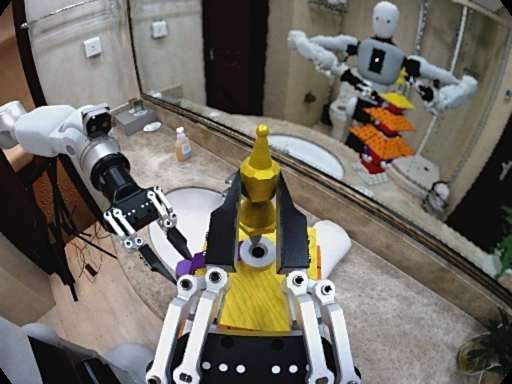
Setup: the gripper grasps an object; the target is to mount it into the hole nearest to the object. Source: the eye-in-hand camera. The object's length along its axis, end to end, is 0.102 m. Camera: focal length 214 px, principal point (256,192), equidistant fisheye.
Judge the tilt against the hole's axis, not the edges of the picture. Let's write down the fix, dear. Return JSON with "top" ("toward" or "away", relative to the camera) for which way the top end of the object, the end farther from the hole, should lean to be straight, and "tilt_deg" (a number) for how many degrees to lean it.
{"top": "toward", "tilt_deg": 3.9}

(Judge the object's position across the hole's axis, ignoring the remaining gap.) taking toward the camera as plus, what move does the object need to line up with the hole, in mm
+4.7 mm

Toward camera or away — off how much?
4.7 mm away from the camera.

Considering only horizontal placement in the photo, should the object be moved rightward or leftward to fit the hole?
It should be moved rightward.
